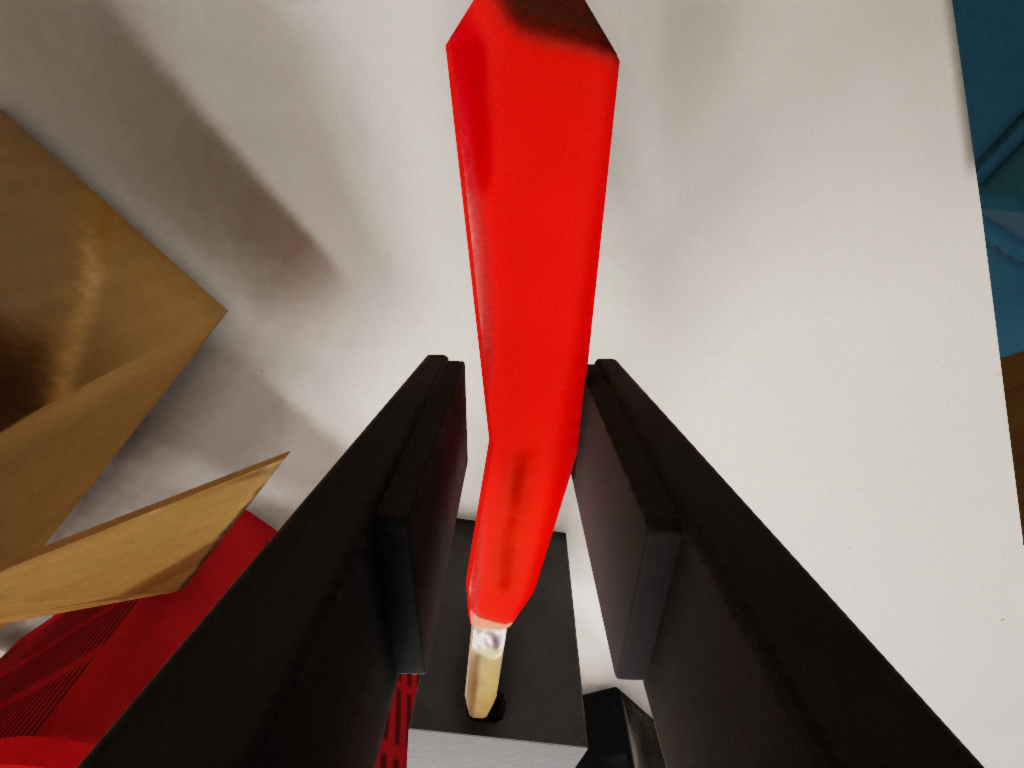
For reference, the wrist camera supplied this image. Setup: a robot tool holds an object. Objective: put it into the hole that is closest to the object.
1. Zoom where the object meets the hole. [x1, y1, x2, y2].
[410, 608, 570, 768]
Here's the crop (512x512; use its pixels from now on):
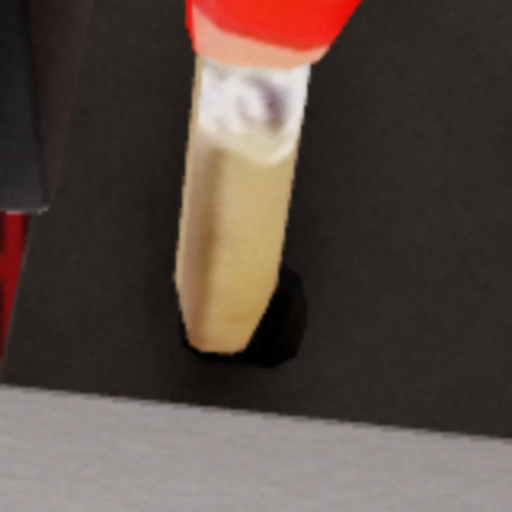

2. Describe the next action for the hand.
Tilt the object's rear end 5° right and 6° toward the camera, pivoting on its leading end. Shift the object 2 mm right and 2 mm away from the camera. Then guide it straight in.

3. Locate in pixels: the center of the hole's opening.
[242, 309]

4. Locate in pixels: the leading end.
[219, 327]

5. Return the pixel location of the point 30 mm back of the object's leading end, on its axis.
[240, 119]

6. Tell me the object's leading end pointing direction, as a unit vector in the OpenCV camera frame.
[-0.09, 0.91, 0.40]

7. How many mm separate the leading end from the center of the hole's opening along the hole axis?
1 mm

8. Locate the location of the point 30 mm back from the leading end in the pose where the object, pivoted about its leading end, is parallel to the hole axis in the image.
[261, 169]

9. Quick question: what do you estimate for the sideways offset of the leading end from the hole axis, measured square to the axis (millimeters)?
3 mm
